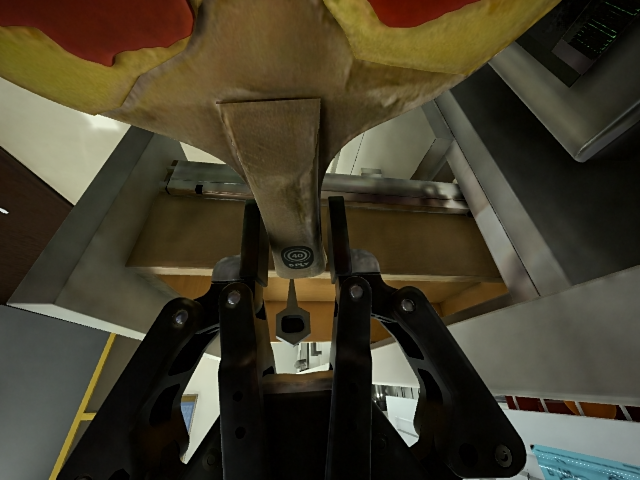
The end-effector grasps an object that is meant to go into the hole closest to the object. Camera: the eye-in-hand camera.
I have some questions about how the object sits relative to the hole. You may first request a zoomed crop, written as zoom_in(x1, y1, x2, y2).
zoom_in(140, 140, 440, 440)
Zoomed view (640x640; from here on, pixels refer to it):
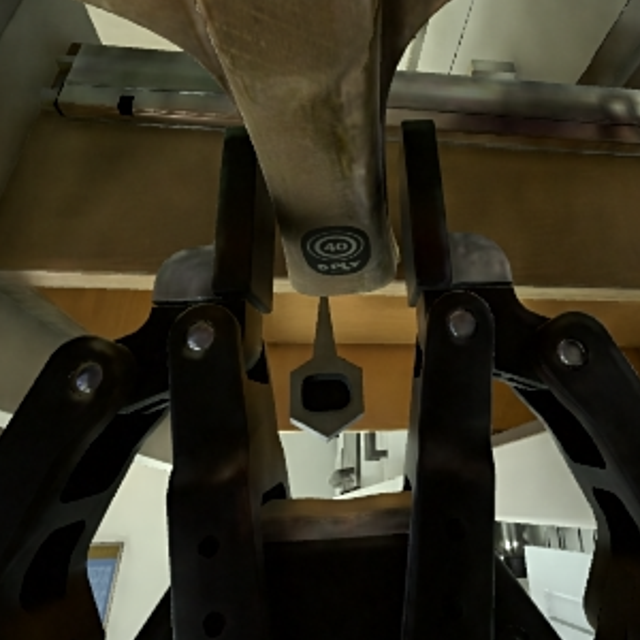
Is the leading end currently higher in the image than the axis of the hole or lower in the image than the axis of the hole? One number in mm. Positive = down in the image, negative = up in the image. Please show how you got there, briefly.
Leading end at (344, 260), hole at (326, 391)
Gap along the axis ≈ 208.7 mm
Pushed straight in, it lands at (332, 394)
Its miss has a component of 2.6 px down in the image
Scale that way ≈ 1.56 px/mm
Offset = 2.6 / 1.56 = 1.7 mm
Answer: 1.7
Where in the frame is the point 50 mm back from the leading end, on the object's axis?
(329, 158)
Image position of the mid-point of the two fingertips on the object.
(334, 143)
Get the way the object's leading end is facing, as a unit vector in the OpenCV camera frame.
[-0.01, 0.52, 0.86]
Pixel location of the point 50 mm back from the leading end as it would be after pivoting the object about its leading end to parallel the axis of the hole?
(352, 159)
